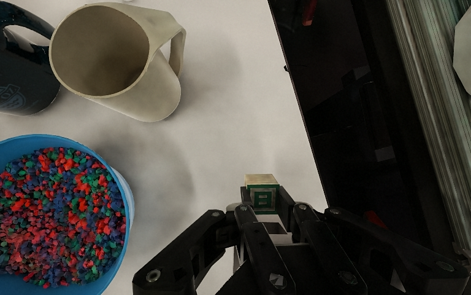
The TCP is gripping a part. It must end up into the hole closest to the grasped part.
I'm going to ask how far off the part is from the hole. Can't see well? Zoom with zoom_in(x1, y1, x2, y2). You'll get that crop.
zoom_in(210, 160, 310, 260)
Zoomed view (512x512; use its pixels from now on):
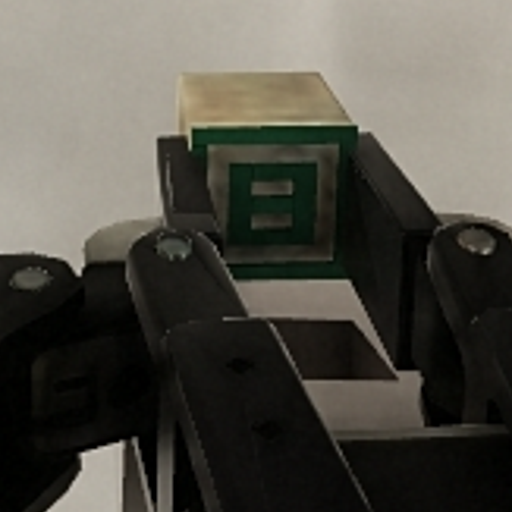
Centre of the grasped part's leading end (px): [256, 239]
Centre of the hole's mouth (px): [293, 346]
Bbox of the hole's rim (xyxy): [202, 316, 401, 381]
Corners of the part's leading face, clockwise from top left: [175, 204], [313, 202], [350, 279], [189, 282]
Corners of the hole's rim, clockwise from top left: [202, 316], [353, 319], [401, 381], [222, 378]
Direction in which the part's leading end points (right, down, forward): [0.00, 0.98, 0.20]
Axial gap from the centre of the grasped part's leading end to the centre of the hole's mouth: 17.2 mm
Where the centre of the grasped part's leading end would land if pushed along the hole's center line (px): [254, 333]
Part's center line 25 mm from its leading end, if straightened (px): [259, 104]

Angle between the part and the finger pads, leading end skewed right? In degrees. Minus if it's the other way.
0.1

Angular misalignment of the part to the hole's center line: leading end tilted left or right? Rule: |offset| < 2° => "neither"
neither

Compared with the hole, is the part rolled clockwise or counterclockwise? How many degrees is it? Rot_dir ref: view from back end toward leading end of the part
Counterclockwise, 0.5°

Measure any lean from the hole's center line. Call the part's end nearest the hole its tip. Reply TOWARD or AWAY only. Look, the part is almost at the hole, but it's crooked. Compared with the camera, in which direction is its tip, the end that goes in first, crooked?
AWAY
